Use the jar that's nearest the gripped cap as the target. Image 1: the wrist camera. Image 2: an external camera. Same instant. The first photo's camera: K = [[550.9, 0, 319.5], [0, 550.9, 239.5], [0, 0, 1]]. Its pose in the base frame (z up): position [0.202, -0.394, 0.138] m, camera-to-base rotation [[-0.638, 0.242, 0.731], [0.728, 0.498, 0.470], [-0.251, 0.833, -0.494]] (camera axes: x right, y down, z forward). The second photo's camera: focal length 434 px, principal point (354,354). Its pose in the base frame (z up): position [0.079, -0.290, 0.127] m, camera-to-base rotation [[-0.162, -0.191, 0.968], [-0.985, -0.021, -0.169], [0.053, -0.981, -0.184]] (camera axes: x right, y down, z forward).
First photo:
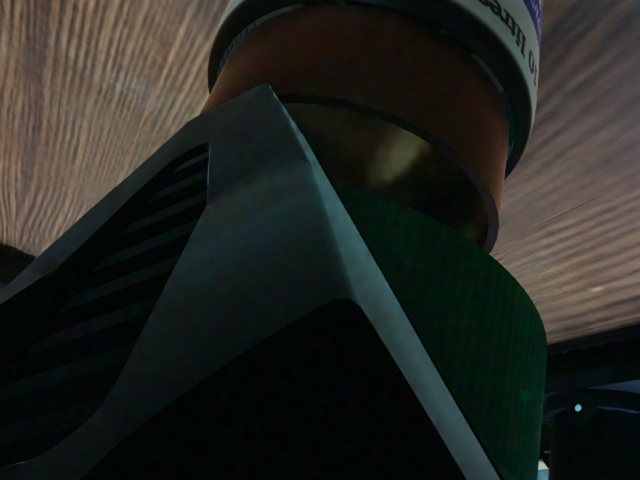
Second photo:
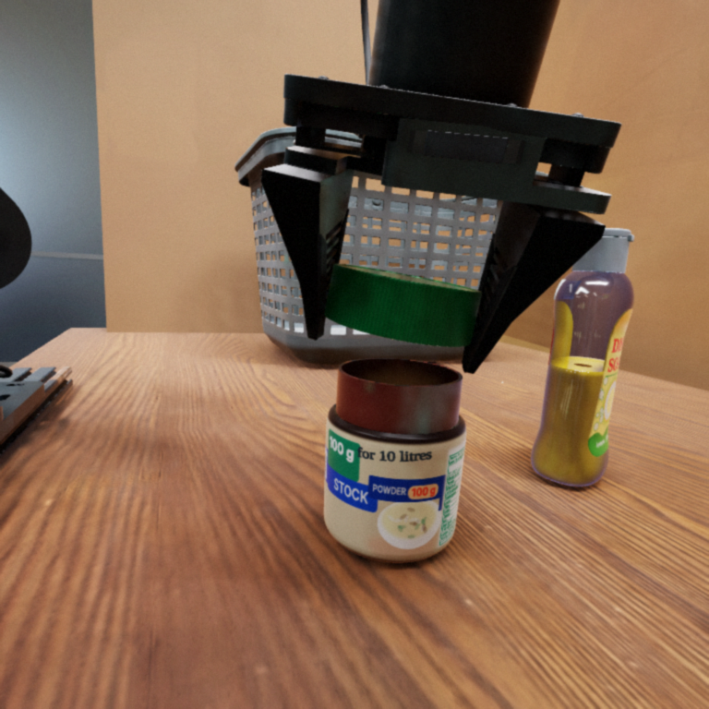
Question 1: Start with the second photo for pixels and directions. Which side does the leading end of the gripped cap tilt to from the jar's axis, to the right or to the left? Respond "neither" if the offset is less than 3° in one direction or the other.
Left
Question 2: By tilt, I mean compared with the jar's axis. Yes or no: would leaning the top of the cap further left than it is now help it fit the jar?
yes
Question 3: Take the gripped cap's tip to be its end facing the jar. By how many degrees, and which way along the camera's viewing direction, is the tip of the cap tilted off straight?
2° away from the camera
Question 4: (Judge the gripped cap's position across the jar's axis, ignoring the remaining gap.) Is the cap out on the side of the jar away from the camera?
No
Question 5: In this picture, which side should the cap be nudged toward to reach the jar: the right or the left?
It should be nudged toward the right.
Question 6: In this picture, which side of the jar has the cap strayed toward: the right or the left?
It has strayed toward the left.
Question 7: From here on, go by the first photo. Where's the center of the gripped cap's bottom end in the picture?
(328,323)
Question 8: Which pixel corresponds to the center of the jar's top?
(334,214)
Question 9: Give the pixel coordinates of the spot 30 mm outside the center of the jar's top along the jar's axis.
(289,366)
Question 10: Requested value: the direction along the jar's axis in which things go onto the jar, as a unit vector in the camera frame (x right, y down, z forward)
[0.25, -0.83, 0.49]
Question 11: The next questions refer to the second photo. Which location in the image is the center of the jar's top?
(399,370)
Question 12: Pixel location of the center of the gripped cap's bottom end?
(396,326)
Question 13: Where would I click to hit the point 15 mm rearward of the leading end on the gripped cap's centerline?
(403,294)
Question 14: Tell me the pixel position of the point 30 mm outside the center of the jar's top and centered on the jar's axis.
(404,307)
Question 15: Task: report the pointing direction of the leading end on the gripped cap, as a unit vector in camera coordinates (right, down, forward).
[-0.18, 0.96, 0.23]
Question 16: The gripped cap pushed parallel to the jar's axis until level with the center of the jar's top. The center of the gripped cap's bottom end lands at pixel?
(393,371)
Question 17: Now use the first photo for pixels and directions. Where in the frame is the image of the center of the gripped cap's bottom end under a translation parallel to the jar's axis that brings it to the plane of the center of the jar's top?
(356,220)
